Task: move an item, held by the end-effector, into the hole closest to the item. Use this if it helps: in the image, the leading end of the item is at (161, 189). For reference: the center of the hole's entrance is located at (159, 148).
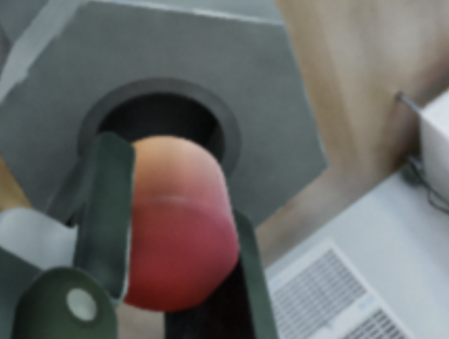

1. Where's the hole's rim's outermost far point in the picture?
(162, 198)

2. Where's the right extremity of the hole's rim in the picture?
(225, 144)

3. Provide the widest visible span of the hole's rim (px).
132 px

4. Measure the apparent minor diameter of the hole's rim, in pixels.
105 px

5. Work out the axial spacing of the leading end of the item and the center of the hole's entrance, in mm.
12 mm

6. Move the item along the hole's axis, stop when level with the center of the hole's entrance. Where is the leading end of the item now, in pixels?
(159, 150)

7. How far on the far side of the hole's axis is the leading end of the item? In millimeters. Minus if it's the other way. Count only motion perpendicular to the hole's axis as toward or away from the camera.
1
